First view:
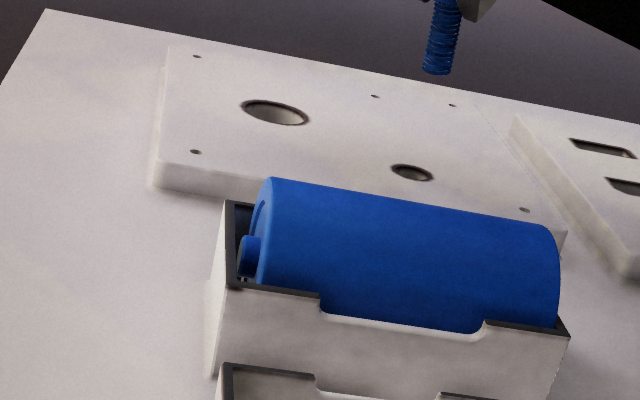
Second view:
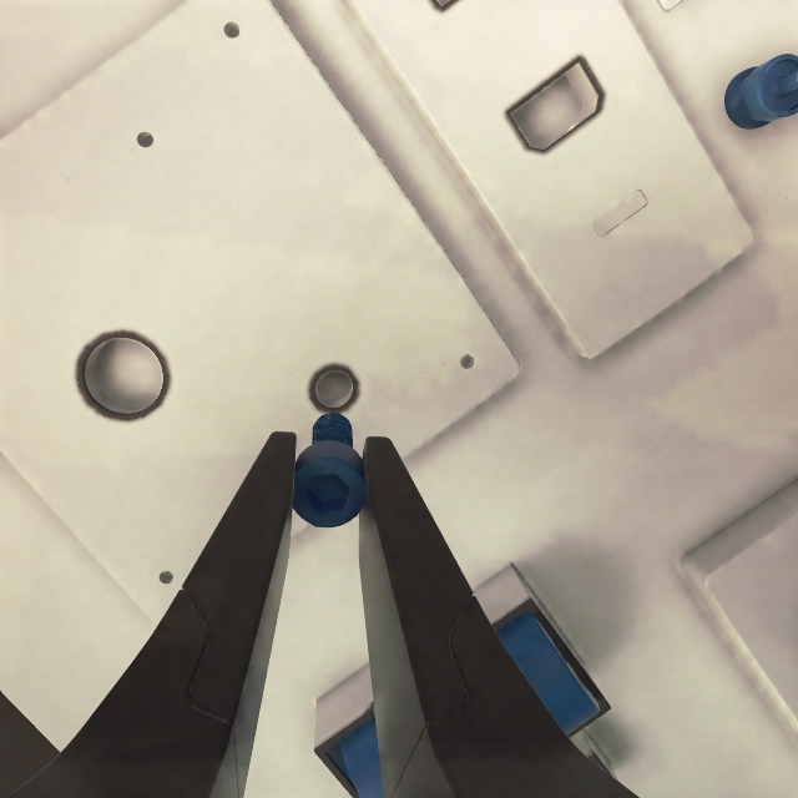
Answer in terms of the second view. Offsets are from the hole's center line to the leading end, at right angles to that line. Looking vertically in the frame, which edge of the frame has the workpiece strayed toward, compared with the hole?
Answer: The bottom edge
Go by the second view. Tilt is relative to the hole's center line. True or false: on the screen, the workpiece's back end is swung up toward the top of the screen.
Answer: False
